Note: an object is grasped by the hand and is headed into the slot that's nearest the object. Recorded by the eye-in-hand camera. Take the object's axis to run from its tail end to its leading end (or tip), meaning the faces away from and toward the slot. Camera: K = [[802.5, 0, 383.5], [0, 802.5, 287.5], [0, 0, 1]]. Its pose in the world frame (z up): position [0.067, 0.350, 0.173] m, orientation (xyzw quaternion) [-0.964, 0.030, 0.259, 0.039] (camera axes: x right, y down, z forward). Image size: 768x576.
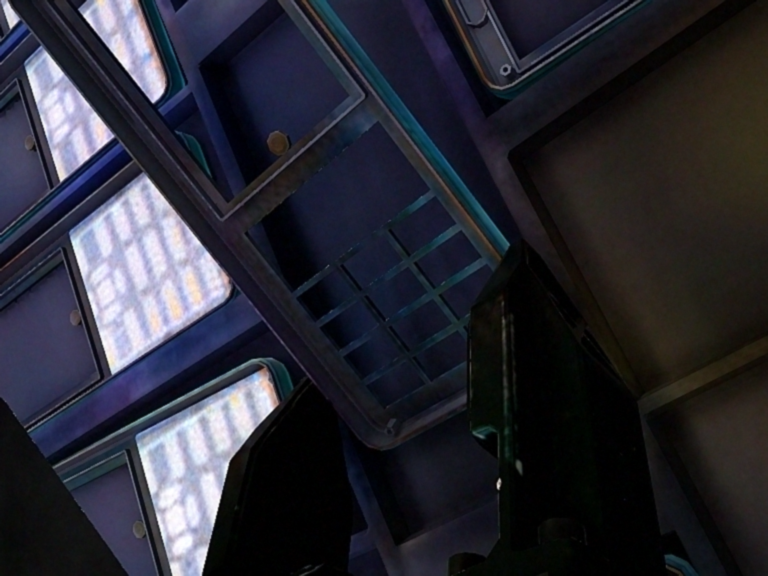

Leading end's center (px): [288, 151]
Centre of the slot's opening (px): [374, 219]
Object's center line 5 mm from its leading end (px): [277, 157]
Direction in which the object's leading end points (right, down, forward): [0.35, -0.39, 0.85]
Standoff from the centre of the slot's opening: 31 mm
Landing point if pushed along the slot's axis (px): [365, 177]
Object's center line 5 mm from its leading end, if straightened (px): [273, 146]
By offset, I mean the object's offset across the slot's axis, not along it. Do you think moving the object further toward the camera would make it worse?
No
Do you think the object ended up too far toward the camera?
No
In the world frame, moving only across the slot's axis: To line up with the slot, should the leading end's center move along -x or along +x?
+x
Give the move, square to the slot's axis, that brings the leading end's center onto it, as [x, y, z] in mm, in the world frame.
[2.1, -10.4, 0.0]
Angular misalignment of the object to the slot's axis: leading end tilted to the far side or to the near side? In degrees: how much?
Far side, 16°
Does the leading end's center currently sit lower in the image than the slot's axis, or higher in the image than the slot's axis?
Higher
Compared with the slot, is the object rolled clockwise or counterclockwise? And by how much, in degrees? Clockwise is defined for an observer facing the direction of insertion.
Counterclockwise, 1°
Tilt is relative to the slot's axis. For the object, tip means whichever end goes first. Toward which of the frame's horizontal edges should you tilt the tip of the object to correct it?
Toward the bottom edge
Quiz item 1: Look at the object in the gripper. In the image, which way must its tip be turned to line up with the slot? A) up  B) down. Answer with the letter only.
B
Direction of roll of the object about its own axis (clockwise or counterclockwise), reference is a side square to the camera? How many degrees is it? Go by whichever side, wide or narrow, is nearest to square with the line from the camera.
Counterclockwise, 11°
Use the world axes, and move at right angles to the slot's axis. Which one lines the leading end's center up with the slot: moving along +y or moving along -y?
-y
